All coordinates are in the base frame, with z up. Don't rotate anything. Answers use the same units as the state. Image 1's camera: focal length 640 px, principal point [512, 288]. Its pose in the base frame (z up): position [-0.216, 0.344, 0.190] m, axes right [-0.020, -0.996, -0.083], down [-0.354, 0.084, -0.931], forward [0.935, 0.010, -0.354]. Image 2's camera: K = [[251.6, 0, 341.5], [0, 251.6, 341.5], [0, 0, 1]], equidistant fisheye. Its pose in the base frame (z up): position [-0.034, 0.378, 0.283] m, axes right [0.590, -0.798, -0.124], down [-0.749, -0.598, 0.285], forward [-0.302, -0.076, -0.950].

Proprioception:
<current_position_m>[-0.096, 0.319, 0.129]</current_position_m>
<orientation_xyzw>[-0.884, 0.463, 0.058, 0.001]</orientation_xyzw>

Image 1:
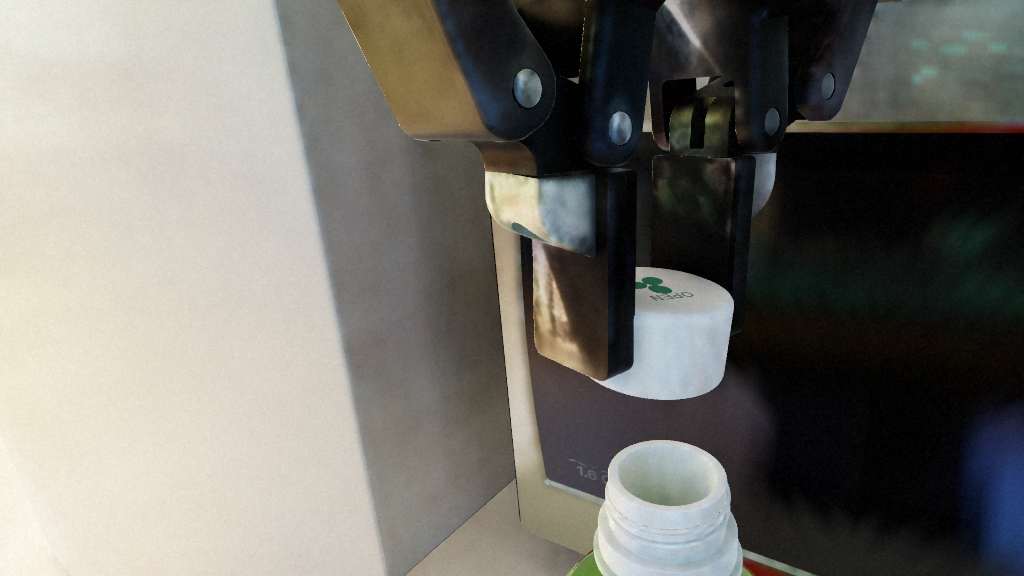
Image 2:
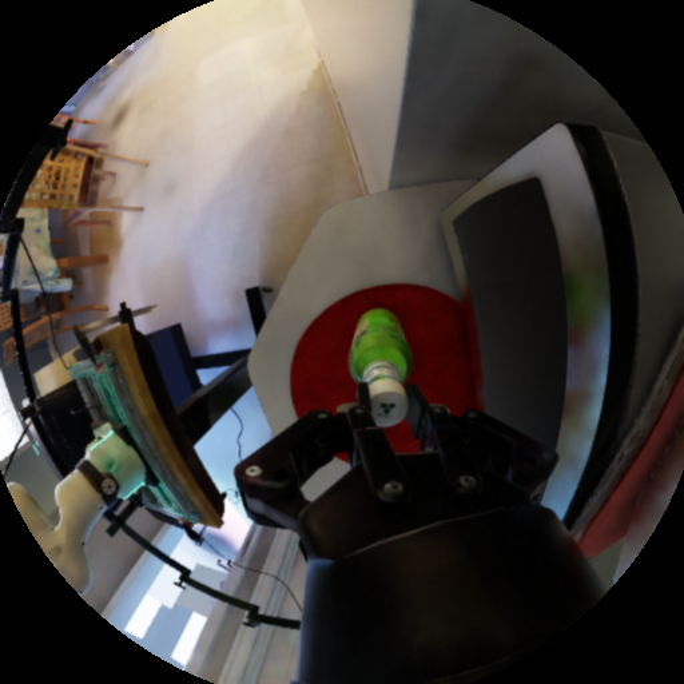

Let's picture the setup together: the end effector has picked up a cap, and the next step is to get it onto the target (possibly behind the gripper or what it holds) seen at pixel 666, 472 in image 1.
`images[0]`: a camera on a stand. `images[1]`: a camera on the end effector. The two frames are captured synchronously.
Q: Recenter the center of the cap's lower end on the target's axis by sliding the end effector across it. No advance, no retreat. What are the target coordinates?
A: [-0.101, 0.316, 0.129]
